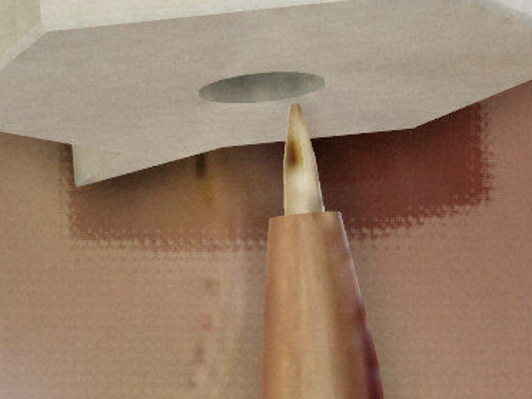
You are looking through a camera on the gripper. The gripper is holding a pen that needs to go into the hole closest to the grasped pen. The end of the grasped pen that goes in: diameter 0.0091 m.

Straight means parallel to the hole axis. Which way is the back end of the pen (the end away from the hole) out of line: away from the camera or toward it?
Away from the camera

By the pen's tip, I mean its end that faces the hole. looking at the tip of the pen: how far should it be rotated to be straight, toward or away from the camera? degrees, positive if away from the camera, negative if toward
+4°

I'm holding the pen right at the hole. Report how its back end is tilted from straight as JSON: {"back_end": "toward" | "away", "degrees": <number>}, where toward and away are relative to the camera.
{"back_end": "away", "degrees": 4}

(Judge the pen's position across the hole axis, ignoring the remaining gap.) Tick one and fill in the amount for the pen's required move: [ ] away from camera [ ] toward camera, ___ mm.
Away from camera, 6.2 mm

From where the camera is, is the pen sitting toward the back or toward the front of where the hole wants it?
front

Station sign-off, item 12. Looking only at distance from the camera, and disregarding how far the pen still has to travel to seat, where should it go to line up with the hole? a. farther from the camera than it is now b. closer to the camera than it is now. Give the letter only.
a

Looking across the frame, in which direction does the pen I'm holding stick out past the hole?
To the right.

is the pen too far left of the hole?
no
